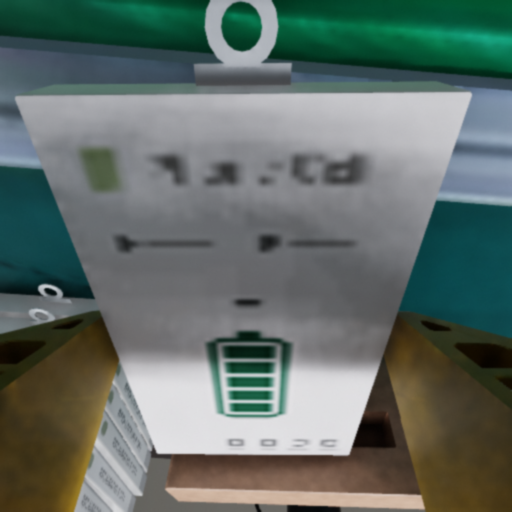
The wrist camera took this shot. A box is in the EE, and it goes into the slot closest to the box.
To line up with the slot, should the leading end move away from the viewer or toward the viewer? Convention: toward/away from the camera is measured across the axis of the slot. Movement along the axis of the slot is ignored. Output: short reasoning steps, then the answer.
Leading end at (252, 438), slot at (298, 427)
Gap along the axis ≈ 5.6 mm
Pushed straight in, it lands at (254, 443)
Its miss has a component of 9.4 px toward the viewer
Scale that way ≈ 2.5 px/mm
Offset = 9.4 / 2.5 = 3.8 mm
Final answer: Away
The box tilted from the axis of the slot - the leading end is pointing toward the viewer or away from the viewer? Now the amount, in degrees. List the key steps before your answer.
Leading end at (252, 438)
50 mm back along its center line: (250, 364)
If it were straight, that would be at (238, 383)
The difference has a component of 18.4 px away from the viewer
At about 2.92 px/mm, that's 18.4 / 2.92 = 6.3 mm
Its back end leans asin(6.3 / 50) = 7° that way, so its leading end points toward the viewer
Final answer: 7 degrees toward
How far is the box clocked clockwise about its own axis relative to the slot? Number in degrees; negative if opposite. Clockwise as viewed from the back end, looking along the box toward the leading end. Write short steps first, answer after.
Across its leading end, its midline runs from (160, 437) to (345, 439)
Matched to the slot, that would run from (161, 434) to (346, 442)
So it's rolled about 2° anticlockwise
Final answer: -2
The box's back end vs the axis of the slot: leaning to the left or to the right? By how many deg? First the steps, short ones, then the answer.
Leading end at (252, 438)
50 mm back along its center line: (250, 364)
If it were straight, that would be at (238, 383)
The difference has a component of 13.8 px to the right
At about 3.09 px/mm, that's 13.8 / 3.09 = 4.5 mm
Its back end leans asin(4.5 / 50) = 5° that way, so its leading end points to the left
Final answer: 5 degrees right
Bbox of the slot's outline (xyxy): [208, 410, 396, 447]
